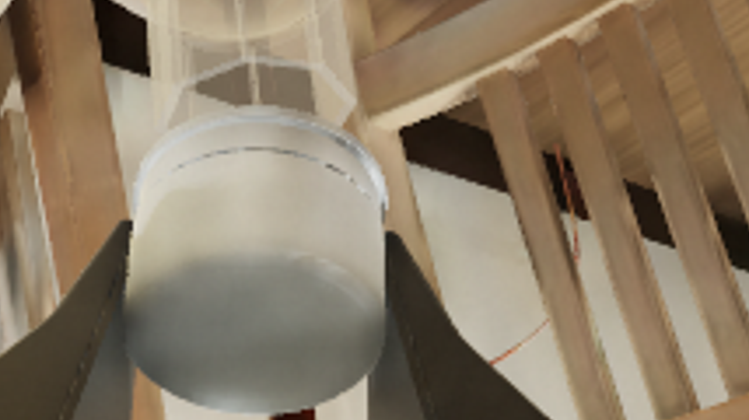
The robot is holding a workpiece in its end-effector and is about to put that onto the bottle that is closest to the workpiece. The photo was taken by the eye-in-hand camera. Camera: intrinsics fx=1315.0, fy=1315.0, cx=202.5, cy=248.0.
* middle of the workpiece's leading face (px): [259, 198]
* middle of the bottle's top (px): [255, 116]
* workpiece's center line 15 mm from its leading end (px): [256, 288]
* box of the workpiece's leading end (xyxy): [134, 103, 386, 280]
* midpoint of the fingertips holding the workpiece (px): [265, 269]
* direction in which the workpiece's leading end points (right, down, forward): [0.05, -0.74, 0.67]
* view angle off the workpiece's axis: 46°
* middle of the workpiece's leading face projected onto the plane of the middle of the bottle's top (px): [252, 130]

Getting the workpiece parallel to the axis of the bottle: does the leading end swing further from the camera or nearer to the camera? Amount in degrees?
nearer, 15°

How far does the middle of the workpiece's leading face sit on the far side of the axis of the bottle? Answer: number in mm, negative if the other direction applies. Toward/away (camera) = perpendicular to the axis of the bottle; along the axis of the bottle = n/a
3.1

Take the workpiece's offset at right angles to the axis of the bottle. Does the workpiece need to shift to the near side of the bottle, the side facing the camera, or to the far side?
near
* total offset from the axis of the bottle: 3.2 mm
